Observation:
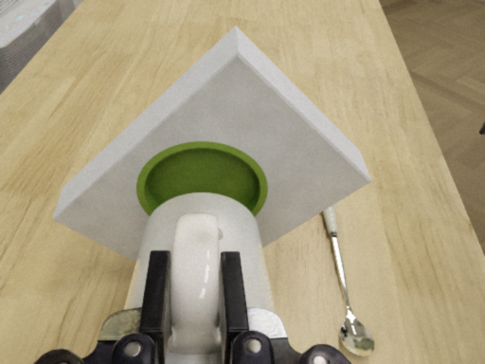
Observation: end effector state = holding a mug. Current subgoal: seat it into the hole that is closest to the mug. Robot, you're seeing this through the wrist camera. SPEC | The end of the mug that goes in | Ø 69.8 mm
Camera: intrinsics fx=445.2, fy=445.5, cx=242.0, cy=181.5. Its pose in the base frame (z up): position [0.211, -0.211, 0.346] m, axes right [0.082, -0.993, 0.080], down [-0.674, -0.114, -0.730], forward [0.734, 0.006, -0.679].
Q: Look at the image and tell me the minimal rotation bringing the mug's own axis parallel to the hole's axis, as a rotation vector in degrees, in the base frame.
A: [1, -4, 1]
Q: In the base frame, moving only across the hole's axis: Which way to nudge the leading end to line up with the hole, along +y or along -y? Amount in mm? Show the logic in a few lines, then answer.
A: Move right ≈ -0.2 mm, along [0.14, -0.99, 0.01]
Move to the far side ≈ -16.4 mm, along [0.00, -0.01, -1.00]
y: -0.2 × -0.99 + -16.4 × -0.01 = 0.4 mm
Answer: 0.4 mm +y
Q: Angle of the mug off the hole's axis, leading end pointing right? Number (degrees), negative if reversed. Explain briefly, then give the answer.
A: Leading end at (202,232)
50 mm back along its center line: (200,301)
If it were straight, that would be at (201,305)
The difference has a component of 1.1 px left
At about 1.9 px/mm, that's 1.1 / 1.9 = 0.6 mm
Its tail end leans asin(0.6 / 50) = 1° that way, so its leading end points right
Answer: 1
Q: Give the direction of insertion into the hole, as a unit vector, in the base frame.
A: [0.99, 0.14, 0.00]
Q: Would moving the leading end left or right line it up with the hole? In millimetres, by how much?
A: 0.2 mm left
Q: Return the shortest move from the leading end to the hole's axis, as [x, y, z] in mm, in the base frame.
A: [0.0, 0.3, 16.4]
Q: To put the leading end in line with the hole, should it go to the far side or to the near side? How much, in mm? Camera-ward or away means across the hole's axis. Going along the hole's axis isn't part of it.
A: 16.4 mm to the near side
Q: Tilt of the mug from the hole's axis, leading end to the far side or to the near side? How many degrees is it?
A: 4° to the far side
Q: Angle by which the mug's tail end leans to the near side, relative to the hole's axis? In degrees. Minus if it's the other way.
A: 4
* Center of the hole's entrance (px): (202,193)
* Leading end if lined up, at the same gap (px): (202,214)
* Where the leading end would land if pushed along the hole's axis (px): (202,211)
